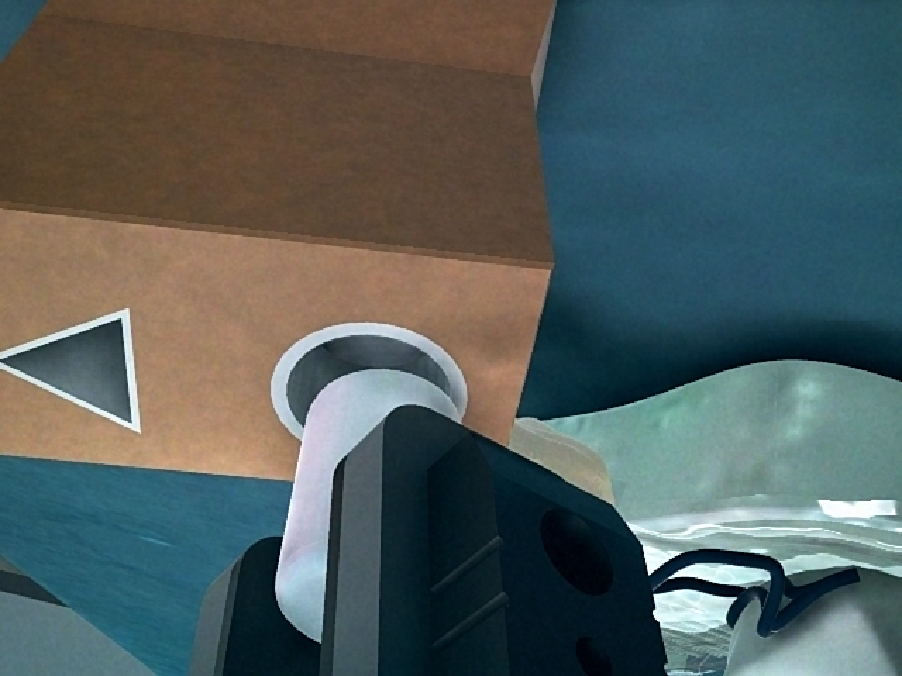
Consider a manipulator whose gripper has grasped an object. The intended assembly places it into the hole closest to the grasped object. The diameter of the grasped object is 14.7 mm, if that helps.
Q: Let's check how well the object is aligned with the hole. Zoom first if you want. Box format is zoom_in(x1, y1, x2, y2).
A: zoom_in(150, 260, 490, 600)
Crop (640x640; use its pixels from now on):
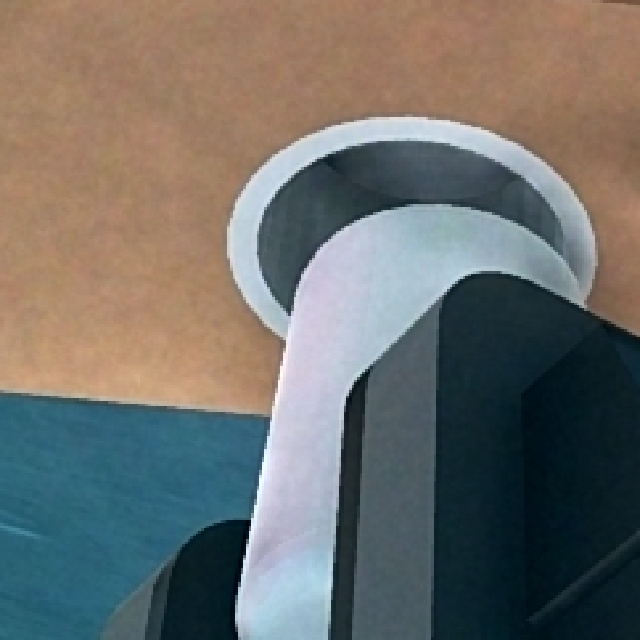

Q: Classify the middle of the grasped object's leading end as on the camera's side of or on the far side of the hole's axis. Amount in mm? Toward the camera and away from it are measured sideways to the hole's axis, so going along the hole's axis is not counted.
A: 2.2 mm to the far side

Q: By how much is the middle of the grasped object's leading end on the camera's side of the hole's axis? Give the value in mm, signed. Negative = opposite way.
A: -2.2

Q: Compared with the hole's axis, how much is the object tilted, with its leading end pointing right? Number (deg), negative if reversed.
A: 1

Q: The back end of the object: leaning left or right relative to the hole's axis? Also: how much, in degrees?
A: 1° left

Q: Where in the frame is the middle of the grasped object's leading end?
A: [443, 300]

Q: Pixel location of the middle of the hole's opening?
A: [412, 257]

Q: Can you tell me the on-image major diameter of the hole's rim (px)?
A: 311

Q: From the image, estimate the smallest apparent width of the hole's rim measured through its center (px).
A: 222

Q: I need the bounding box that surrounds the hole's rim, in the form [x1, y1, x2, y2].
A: [257, 140, 567, 363]

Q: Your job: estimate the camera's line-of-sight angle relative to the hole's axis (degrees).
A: 44

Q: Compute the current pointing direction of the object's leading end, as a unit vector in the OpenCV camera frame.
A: [0.03, -0.65, 0.76]

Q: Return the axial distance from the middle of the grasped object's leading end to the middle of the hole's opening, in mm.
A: 0.7

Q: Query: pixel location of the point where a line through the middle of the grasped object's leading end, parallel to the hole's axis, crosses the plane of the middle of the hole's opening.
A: [443, 291]
